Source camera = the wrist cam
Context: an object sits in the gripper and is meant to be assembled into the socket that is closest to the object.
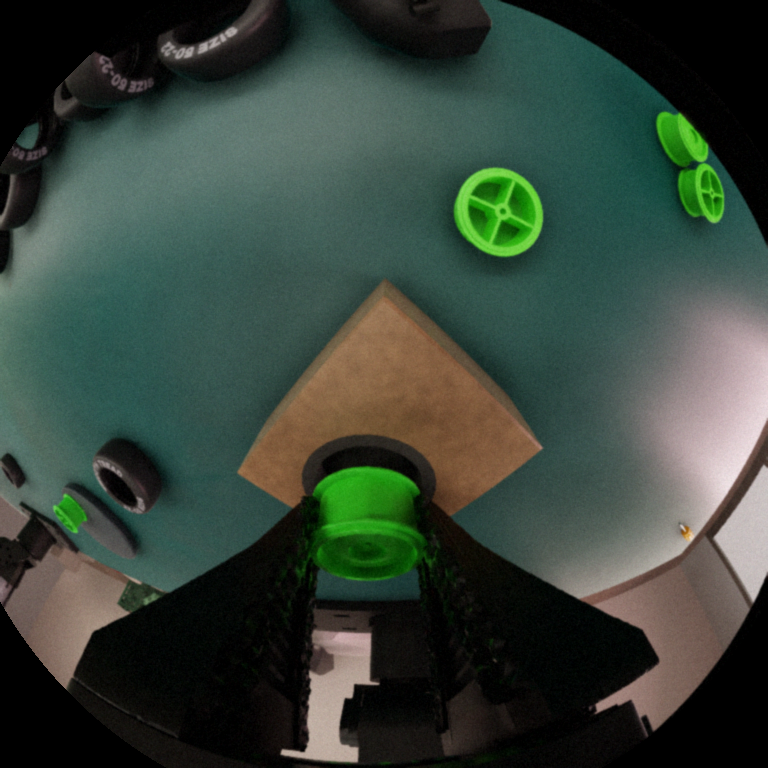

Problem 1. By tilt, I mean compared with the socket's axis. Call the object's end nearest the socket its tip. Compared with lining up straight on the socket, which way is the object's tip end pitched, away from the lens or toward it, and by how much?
Toward the lens, 3°
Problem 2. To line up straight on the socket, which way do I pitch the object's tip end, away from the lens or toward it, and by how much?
Away from the lens, 3°
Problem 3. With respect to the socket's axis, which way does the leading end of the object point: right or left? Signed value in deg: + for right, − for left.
-4
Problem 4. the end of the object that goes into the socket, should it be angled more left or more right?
right
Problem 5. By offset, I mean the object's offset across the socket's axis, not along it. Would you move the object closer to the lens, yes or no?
Yes
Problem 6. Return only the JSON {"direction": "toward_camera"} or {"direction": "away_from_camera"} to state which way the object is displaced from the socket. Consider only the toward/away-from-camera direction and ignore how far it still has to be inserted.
{"direction": "away_from_camera"}
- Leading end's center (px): [366, 500]
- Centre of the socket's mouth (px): [368, 488]
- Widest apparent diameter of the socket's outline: 109 px
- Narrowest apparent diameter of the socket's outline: 75 px
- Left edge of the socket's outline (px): [314, 483]
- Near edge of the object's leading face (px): [369, 462]
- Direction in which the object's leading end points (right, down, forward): [-0.05, -0.49, 0.87]
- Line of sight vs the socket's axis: 46°
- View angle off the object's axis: 51°
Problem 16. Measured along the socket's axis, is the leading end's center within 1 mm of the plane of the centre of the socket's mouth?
No
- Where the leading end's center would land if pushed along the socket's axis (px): [367, 490]
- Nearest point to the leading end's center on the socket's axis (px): [367, 498]
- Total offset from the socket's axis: 0.9 mm
